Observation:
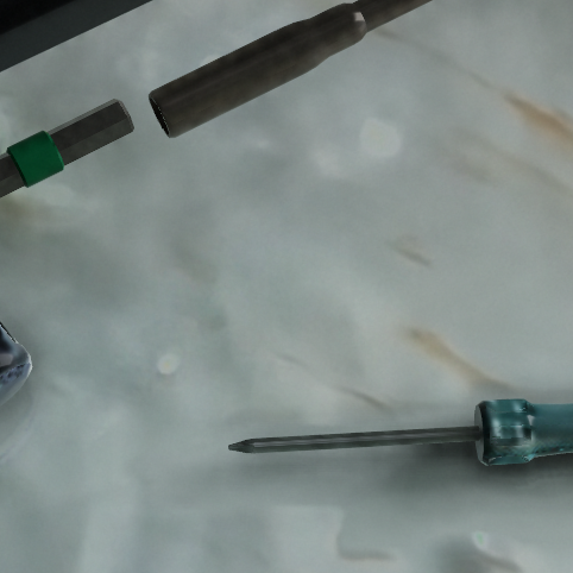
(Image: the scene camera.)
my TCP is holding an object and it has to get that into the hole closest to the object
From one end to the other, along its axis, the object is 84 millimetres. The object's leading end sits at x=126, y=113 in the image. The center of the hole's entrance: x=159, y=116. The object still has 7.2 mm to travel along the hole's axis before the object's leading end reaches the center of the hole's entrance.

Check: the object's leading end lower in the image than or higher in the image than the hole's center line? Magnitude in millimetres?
Higher, 4.0 mm
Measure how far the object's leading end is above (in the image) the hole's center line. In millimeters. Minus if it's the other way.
4.0
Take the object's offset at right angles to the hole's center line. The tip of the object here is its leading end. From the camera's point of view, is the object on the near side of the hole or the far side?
The near side.
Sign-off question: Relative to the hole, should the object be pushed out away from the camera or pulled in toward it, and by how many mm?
Out away from the camera, 4.3 mm
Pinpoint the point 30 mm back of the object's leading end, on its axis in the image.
x=9, y=171
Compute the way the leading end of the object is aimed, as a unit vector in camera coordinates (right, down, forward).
[0.86, -0.45, 0.23]
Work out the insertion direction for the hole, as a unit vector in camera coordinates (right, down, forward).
[0.87, -0.45, 0.20]
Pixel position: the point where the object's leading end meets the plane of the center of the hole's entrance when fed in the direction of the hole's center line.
x=153, y=100
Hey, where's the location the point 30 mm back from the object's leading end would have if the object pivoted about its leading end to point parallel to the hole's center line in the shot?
x=9, y=171
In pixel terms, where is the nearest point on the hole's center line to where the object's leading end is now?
x=132, y=129
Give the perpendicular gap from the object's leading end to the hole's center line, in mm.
5.9 mm
